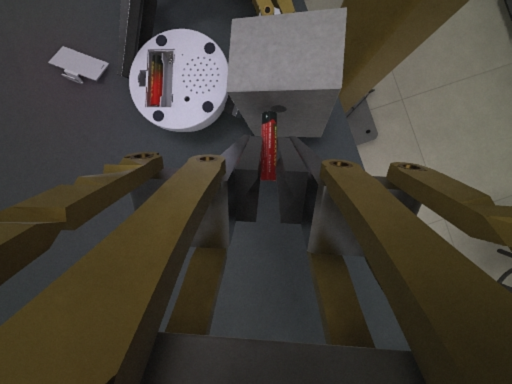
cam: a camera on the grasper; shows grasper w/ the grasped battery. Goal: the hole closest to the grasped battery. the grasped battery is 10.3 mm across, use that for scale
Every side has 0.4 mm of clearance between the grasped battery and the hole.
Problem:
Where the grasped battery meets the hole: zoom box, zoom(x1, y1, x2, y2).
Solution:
zoom(220, 70, 320, 170)
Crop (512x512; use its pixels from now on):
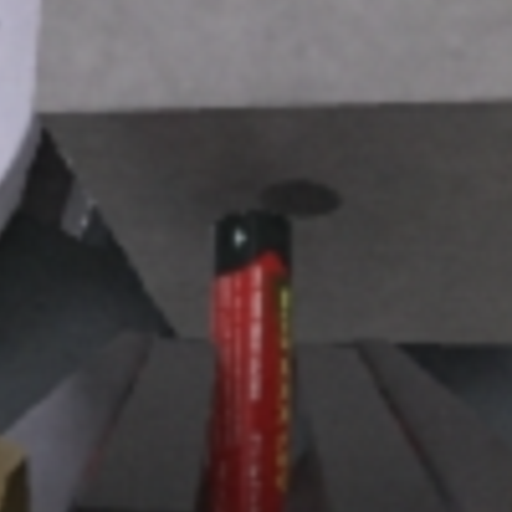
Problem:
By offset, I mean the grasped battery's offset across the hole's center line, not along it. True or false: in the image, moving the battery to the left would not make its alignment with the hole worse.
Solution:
False
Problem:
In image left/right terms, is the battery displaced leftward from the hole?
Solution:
Yes
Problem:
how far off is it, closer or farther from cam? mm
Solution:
closer, 8 mm
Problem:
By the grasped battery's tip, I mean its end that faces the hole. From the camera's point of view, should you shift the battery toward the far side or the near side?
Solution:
The far side
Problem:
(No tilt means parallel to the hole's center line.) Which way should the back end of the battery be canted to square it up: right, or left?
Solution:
It should be canted left.
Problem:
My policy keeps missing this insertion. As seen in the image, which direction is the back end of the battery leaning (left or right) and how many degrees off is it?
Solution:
Right, 3 degrees
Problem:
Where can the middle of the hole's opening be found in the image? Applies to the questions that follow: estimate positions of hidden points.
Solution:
(299, 199)
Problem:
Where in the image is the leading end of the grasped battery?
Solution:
(252, 216)
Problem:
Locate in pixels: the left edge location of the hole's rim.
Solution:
(257, 197)
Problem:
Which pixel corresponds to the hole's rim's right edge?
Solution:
(341, 201)
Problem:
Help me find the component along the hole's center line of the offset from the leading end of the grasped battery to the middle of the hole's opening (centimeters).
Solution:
0.6
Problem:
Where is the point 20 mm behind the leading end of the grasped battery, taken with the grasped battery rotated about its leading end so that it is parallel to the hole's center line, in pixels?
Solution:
(241, 372)
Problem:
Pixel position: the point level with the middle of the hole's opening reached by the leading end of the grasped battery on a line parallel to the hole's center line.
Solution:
(256, 170)
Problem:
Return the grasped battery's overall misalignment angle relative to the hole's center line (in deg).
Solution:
4
